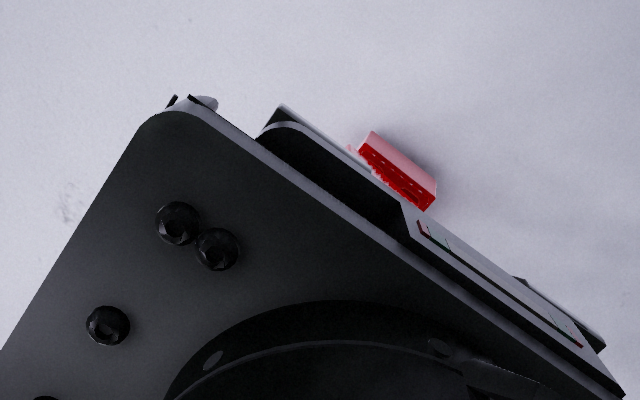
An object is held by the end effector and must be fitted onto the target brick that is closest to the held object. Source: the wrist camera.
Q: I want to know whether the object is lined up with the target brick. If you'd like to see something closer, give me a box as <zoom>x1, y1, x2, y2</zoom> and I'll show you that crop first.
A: <zoom>220, 50, 500, 330</zoom>
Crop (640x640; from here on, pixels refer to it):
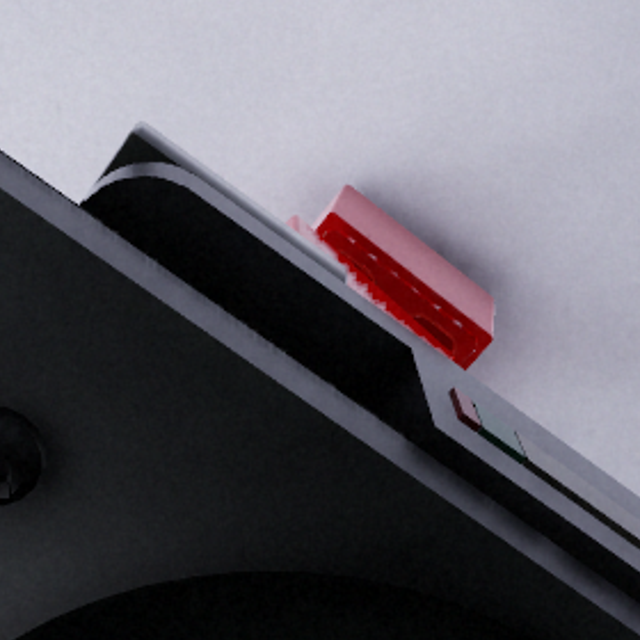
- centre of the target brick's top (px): [347, 354]
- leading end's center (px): [300, 359]
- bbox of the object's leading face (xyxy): [150, 212, 452, 494]
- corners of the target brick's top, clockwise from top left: [331, 225], [483, 344], [362, 474], [218, 363]
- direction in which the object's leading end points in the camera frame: [0.03, -0.34, 0.94]
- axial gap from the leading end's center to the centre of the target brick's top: 8.4 mm
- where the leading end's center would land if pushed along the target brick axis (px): [309, 340]

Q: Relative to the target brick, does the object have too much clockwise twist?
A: Yes.

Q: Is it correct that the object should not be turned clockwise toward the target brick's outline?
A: Yes

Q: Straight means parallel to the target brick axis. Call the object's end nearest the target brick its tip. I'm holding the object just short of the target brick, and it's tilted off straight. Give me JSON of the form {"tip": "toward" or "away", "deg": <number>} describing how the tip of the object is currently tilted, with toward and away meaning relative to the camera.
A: {"tip": "away", "deg": 4}

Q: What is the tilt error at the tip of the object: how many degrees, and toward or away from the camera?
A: 4° away from the camera
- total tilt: 10°
